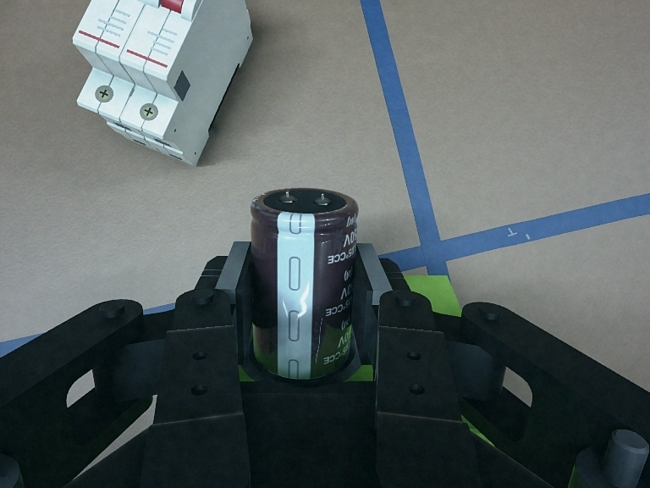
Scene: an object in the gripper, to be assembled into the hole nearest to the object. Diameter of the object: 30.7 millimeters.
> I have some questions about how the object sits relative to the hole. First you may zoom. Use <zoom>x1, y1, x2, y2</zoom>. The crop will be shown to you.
<zoom>130, 118, 500, 488</zoom>
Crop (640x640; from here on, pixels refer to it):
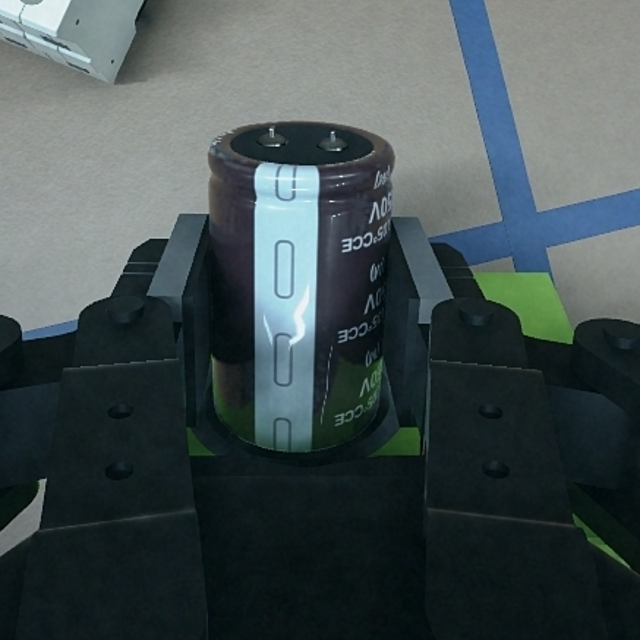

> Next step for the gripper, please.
Swing the object's tail end 3° to the left and 5° toward the viewer, pivoting on its leading end. Move the object 4.7 mm away from the viewer. Then guide it straight in.
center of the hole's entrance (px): [298, 394]
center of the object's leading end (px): [296, 403]
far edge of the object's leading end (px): [294, 359]
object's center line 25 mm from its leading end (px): [299, 282]
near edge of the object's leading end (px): [299, 455]
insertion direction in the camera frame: [0.01, 0.90, 0.44]
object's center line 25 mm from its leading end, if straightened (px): [291, 288]
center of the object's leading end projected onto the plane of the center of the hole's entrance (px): [297, 410]
